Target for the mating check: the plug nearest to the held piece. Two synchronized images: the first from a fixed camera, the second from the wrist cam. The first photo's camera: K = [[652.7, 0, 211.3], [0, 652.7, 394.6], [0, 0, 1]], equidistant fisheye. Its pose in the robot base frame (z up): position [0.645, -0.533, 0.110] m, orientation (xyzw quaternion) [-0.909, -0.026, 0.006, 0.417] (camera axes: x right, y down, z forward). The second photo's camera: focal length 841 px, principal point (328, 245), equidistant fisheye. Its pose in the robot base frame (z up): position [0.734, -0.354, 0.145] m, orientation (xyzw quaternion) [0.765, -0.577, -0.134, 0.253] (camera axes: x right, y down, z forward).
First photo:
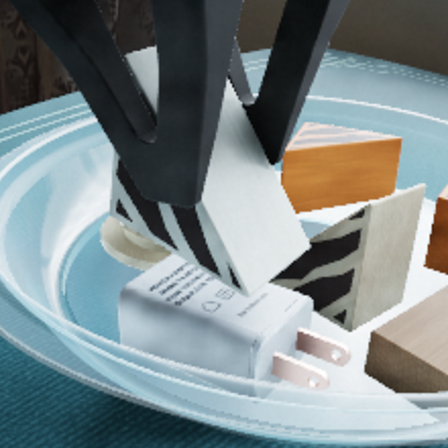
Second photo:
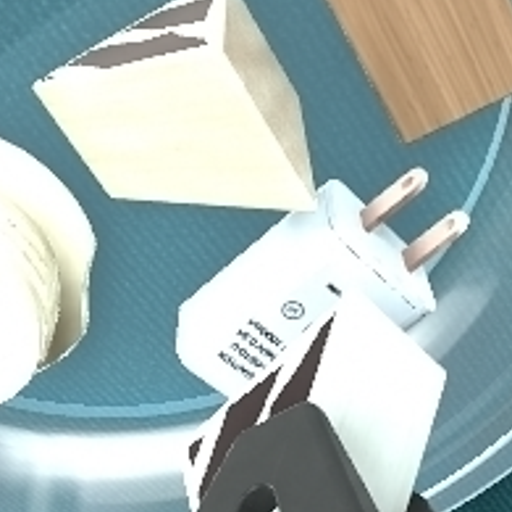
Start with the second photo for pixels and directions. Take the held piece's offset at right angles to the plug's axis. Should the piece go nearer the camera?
Yes
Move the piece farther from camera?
No
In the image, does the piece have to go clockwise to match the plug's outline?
No.
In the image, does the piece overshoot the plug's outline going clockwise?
Yes.
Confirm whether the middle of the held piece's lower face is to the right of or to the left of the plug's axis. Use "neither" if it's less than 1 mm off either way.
neither
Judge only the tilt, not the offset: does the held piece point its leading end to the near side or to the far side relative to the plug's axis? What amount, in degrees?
far side, 5°
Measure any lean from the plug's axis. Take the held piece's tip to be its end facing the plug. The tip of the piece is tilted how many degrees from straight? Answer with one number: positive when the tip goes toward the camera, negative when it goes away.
-5°
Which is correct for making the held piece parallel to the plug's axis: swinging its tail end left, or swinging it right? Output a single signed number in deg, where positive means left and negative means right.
12
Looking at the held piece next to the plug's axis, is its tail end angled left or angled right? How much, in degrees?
right, 12°
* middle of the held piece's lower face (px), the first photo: (209, 231)
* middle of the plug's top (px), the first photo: (215, 290)
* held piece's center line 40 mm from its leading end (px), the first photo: (240, 80)
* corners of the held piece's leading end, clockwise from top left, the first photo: (107, 215), (179, 176), (310, 248), (247, 300)
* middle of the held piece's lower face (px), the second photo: (314, 409)
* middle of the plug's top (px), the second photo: (306, 339)
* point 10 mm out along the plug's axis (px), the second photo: (309, 375)
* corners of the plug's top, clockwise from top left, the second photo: (178, 365), (346, 228), (437, 312), (272, 432)
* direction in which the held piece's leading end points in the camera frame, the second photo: [-0.29, -0.43, 0.86]
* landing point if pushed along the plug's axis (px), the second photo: (307, 346)
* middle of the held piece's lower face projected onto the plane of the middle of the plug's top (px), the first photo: (209, 291)
